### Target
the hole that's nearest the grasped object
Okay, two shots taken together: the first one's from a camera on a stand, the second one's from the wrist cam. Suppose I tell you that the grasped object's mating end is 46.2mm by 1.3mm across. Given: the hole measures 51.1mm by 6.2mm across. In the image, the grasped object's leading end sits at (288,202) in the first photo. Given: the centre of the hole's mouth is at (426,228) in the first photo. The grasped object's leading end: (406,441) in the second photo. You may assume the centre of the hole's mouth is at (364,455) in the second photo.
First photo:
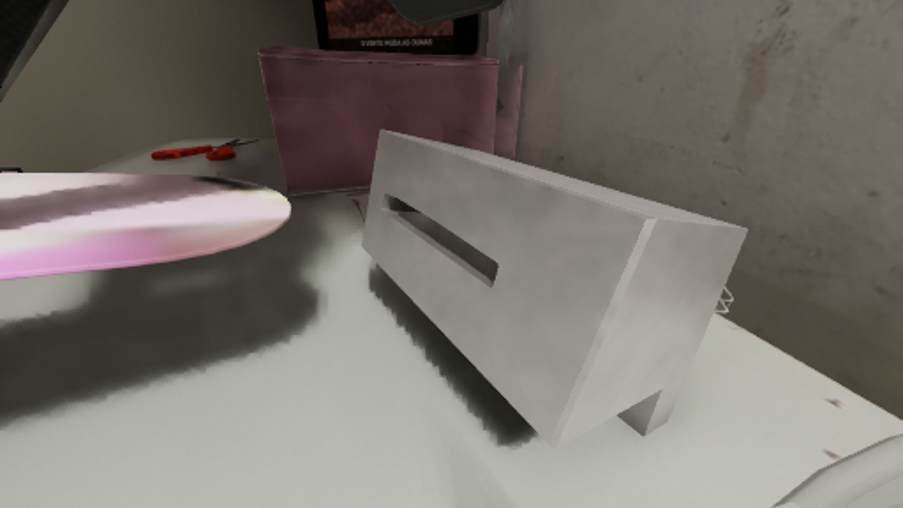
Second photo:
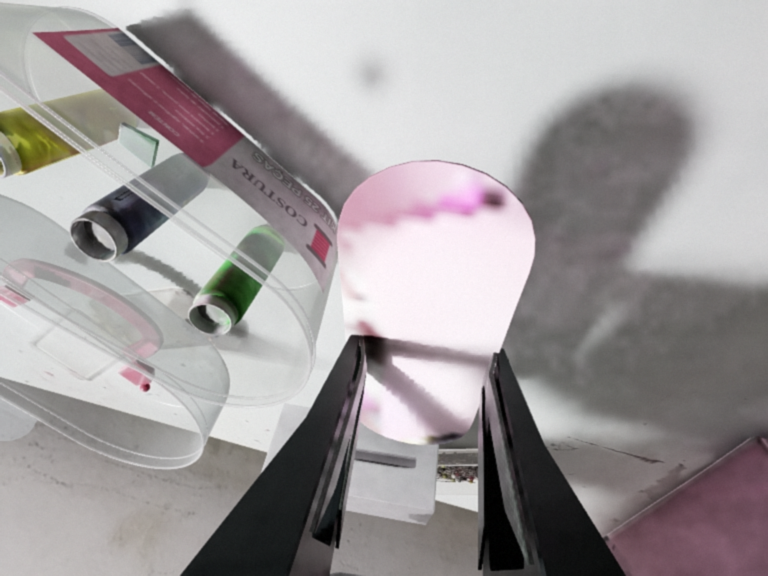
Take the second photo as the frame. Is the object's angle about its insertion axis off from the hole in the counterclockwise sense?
No.
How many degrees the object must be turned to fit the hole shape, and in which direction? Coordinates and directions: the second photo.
2° counterclockwise
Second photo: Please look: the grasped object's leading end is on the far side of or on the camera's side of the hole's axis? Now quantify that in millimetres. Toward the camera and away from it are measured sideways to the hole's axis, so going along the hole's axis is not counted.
Camera's side, 0.3 mm
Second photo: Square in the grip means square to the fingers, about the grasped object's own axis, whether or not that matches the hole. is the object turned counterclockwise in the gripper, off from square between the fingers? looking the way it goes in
no
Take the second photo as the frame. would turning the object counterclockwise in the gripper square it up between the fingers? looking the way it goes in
yes
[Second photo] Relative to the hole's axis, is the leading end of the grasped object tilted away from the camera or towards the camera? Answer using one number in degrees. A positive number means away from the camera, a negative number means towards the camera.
-7
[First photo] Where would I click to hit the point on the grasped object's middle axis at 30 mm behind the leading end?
(112,208)
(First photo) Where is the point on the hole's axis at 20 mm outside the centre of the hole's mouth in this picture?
(343,225)
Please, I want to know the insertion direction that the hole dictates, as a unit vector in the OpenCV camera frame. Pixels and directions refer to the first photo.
[0.80, -0.01, 0.60]
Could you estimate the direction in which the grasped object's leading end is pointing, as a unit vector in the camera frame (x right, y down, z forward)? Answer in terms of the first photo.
[0.81, -0.13, 0.57]
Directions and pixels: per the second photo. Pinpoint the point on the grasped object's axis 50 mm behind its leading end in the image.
(414,378)
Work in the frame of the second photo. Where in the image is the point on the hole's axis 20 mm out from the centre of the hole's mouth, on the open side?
(363,442)
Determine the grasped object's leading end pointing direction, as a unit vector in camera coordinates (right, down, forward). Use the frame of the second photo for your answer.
[-0.02, 0.71, 0.70]
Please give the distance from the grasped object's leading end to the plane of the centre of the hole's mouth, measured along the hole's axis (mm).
26.6 mm
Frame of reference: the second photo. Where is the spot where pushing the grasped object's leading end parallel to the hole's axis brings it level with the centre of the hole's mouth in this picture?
(402,459)
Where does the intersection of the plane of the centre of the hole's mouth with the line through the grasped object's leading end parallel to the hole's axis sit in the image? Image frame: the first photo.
(391,209)
